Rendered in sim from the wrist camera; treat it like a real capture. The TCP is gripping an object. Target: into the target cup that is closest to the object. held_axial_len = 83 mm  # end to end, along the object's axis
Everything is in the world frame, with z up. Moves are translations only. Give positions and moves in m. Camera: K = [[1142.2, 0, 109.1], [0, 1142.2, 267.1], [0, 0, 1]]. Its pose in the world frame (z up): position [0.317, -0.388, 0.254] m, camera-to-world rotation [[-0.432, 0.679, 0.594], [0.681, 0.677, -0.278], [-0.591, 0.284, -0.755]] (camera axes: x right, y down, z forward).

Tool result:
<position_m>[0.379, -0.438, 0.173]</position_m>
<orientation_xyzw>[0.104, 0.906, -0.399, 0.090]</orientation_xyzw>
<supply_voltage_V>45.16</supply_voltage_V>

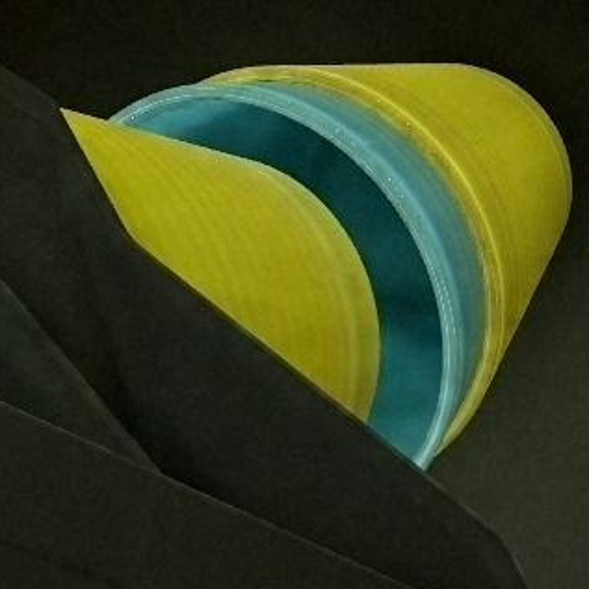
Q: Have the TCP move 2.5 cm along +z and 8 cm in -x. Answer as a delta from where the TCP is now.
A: [-0.080, 0.000, 0.025]
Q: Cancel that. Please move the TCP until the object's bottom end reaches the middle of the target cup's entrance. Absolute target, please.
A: [0.384, -0.441, 0.163]
